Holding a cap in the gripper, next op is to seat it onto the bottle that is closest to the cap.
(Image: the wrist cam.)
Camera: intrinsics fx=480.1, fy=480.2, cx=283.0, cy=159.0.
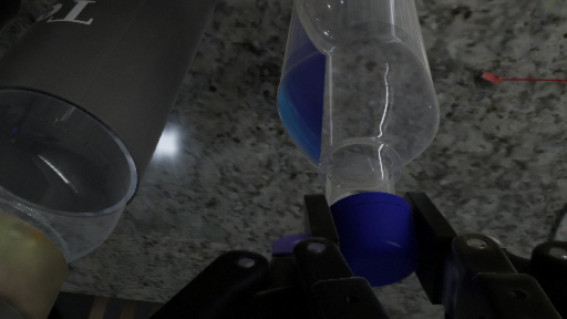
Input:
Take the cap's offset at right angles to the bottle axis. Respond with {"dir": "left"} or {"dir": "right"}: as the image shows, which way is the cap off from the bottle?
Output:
{"dir": "right"}
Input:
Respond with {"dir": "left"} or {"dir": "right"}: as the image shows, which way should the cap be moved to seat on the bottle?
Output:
{"dir": "left"}
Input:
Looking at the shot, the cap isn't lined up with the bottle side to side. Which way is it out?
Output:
Right
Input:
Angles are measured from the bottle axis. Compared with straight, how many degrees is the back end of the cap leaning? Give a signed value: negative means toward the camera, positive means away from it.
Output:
+7°
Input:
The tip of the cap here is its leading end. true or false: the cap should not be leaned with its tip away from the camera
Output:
false
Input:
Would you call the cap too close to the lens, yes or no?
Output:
Yes
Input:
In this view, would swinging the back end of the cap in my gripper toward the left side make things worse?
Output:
No
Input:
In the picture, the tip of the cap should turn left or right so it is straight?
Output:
right
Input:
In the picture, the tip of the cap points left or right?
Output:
left
